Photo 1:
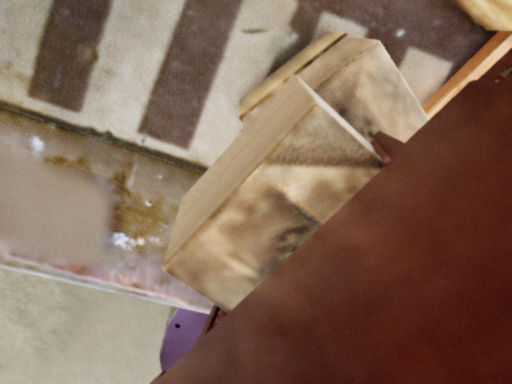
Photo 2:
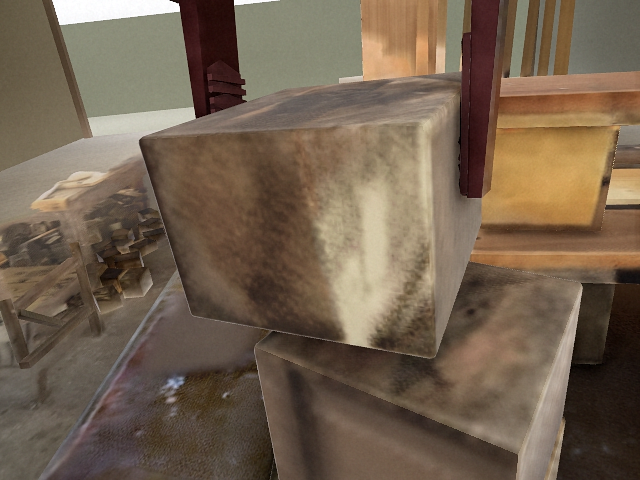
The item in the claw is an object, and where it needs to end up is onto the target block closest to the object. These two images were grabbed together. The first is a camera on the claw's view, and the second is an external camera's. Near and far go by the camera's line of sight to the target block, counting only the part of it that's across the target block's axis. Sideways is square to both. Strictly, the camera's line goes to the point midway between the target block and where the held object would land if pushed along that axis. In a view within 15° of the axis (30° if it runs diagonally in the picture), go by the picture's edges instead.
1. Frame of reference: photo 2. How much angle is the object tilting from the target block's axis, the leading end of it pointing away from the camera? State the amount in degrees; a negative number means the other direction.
+1
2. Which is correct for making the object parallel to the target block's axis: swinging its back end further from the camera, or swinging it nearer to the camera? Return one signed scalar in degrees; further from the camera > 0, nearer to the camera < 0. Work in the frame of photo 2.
+1
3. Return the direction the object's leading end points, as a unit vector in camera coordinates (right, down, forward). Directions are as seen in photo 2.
[0.14, 0.90, 0.41]
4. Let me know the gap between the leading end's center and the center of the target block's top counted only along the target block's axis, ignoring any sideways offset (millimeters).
6.9
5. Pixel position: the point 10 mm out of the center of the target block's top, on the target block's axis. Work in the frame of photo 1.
(361, 165)
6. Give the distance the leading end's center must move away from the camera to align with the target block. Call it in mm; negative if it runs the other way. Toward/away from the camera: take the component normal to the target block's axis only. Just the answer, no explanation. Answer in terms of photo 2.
-21.2
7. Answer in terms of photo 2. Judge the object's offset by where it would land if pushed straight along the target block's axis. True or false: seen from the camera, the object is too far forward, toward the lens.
False
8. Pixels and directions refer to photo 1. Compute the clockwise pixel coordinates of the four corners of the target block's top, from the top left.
(242, 144), (379, 38), (464, 173), (337, 259)
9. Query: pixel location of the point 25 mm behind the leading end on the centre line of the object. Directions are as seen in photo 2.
(342, 206)
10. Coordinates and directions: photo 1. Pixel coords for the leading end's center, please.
(300, 194)
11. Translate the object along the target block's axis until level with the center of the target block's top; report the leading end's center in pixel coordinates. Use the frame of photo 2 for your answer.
(351, 283)
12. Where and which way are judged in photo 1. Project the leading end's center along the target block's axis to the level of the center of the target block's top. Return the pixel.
(298, 189)
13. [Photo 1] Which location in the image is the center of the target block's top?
(356, 159)
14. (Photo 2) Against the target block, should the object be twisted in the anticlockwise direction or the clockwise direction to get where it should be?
clockwise
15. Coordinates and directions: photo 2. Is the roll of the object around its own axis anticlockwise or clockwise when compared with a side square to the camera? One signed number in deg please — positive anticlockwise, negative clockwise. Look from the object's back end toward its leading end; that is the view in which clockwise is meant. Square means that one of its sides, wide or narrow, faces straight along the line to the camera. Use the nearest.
-25
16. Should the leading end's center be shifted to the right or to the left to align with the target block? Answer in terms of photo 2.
Right
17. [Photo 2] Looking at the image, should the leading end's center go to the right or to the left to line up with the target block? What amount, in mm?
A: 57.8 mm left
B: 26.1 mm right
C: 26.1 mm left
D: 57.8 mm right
B
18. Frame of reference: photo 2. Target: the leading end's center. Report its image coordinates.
(350, 267)
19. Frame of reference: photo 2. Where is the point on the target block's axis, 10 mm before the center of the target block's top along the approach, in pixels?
(425, 285)
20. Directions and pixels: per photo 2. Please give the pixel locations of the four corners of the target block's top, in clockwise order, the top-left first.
(250, 345), (380, 242), (584, 280), (520, 455)
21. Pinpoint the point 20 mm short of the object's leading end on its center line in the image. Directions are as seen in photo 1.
(305, 212)
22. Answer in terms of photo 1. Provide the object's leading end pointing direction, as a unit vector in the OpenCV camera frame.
[-0.04, -0.41, 0.91]
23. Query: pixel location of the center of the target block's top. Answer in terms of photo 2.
(425, 311)
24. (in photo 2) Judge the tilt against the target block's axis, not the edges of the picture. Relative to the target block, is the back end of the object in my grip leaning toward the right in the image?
No
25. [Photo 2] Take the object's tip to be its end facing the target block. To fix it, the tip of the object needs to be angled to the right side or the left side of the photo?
It needs to be angled to the left side.
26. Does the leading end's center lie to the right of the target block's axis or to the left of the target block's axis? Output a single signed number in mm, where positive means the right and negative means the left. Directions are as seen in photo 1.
-33.6
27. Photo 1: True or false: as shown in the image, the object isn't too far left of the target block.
False
